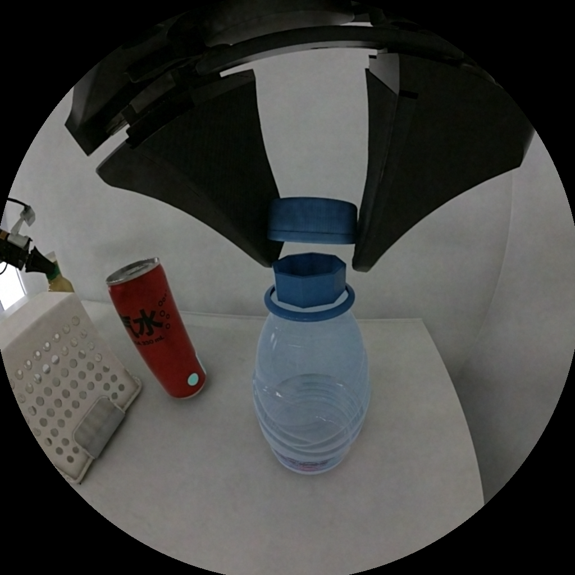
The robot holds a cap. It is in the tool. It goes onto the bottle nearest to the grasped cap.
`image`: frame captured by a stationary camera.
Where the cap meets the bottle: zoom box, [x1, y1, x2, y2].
[250, 180, 400, 330]
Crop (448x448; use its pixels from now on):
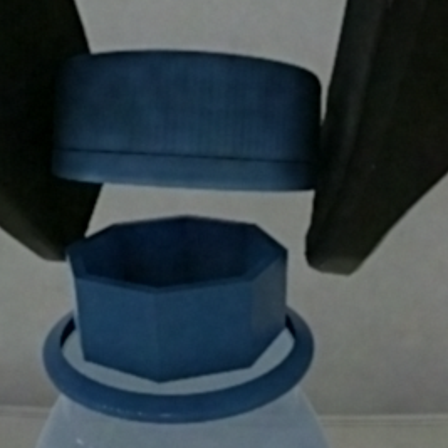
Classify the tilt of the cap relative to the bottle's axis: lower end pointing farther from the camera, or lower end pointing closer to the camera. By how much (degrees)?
closer, 9.2°
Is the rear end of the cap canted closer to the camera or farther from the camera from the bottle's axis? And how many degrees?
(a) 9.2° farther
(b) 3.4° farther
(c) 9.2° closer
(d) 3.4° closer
a
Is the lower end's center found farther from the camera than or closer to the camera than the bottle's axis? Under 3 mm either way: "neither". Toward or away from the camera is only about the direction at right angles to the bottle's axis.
farther
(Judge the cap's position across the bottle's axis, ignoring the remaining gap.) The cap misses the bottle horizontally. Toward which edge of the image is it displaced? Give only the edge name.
right
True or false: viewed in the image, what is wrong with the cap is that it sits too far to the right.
True
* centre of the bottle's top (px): (173, 246)
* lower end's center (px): (185, 177)
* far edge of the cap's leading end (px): (181, 169)
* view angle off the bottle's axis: 70.3°
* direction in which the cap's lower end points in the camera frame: [-0.03, 0.95, 0.31]
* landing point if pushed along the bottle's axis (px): (188, 229)
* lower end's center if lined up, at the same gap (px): (169, 190)
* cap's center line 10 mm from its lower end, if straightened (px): (179, 93)
